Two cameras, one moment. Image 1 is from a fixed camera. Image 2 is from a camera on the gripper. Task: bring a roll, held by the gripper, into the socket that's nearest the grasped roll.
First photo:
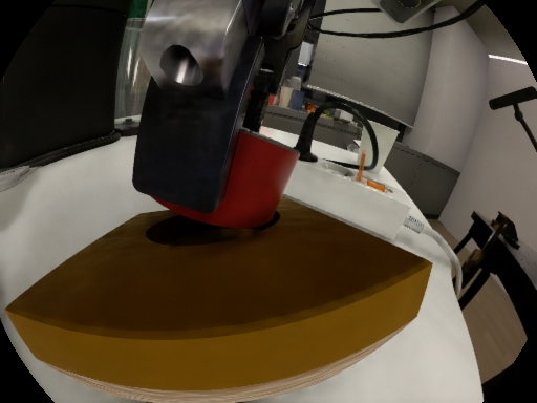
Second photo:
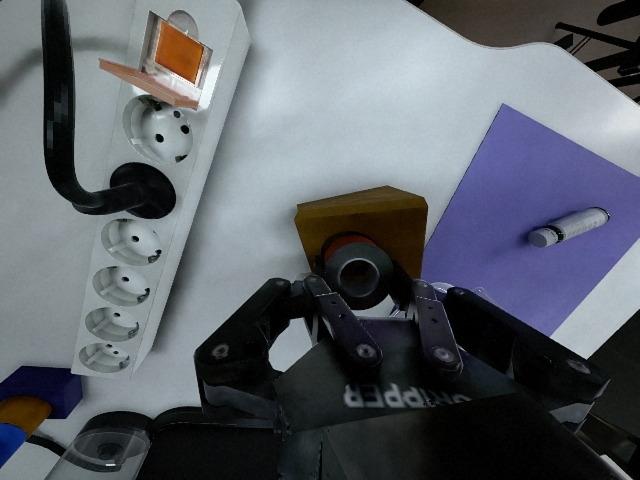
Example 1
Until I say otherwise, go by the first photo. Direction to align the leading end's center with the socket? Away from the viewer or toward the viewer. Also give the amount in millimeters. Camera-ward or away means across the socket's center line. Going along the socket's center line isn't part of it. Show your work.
The first photo: leading end at [207, 188], socket at [212, 220]
The second photo: leading end at [352, 265], socket at [349, 255]
Let g be the gap along the axis, d the offset away from the first photo's camera, and s the offset to the right in the first photo
s ≈ -0.2 mm
In the first photo it looks 11.8 mm out along the axis: 0.97 g + 0.23 d = 11.8
In the second photo it looks 3.1 mm across the axis (right is positive): -0.96 d - 0.26 s = 3.1
Solving: g = 12.9 mm, d = -3.2 mm
=> 3.2 mm away
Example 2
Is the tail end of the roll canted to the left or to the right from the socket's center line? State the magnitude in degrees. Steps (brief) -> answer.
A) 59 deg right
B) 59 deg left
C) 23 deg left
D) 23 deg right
Leading end at [207, 188]
10 mm back along its center line: [216, 163]
If it were straight, that would be at [204, 162]
The difference has a component of 10.8 px to the right
At about 2.74 px/mm, that's 10.8 / 2.74 = 3.9 mm
Its tail end leans asin(3.9 / 10) = 23° that way, so its leading end points to the left
=> D
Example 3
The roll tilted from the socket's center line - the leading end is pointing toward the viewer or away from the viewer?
away
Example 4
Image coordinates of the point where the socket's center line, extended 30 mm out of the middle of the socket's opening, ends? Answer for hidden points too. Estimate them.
[203, 144]
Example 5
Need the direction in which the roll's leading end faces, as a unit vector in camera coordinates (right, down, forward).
[-0.39, 0.87, 0.30]
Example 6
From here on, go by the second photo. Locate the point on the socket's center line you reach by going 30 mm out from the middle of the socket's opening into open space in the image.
[347, 281]
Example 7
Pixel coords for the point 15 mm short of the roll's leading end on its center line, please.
[355, 272]
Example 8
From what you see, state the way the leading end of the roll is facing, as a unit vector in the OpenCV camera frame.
[0.00, -0.20, 0.98]
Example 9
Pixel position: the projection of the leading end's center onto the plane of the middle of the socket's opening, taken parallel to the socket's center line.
[353, 255]
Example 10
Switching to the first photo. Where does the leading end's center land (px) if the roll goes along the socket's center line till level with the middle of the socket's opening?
[212, 222]
